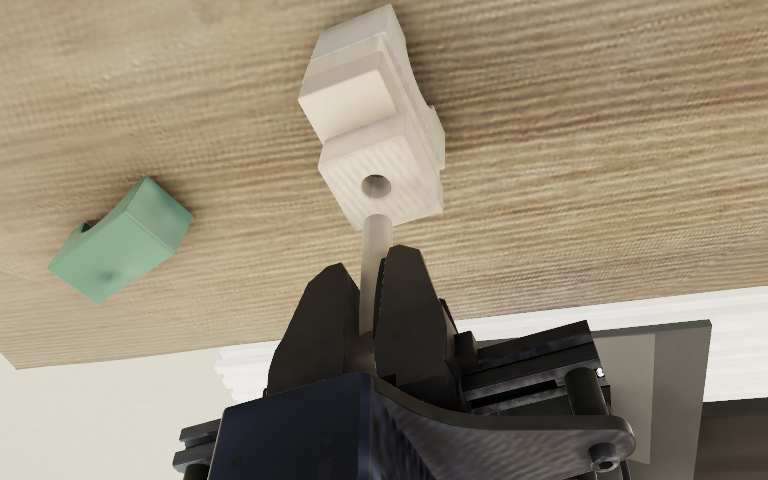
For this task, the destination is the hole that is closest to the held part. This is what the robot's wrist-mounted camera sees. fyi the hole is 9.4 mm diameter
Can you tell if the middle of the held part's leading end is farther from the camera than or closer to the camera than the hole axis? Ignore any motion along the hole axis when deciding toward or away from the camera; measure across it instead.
farther

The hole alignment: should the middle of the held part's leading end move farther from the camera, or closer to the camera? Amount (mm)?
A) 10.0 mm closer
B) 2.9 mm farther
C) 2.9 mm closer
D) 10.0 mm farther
C

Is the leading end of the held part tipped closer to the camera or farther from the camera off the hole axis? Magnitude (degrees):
farther, 1 degree

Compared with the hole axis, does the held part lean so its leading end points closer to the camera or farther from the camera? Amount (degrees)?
farther, 1 degree

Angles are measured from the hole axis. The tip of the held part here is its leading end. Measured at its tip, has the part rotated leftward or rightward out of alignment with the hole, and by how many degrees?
Leftward, 4°

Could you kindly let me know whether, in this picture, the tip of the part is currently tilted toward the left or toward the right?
The tip is tilted toward the left.
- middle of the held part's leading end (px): (377, 225)
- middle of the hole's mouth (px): (376, 187)
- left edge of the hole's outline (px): (361, 185)
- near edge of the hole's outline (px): (377, 175)
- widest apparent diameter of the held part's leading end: 30 px
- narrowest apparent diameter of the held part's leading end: 23 px
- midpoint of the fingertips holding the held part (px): (378, 281)
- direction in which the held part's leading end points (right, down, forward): [0.00, -0.64, 0.77]
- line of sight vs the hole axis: 35 degrees
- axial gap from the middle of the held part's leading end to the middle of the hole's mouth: 15.4 mm
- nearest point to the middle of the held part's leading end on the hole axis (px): (372, 216)
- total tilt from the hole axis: 4 degrees
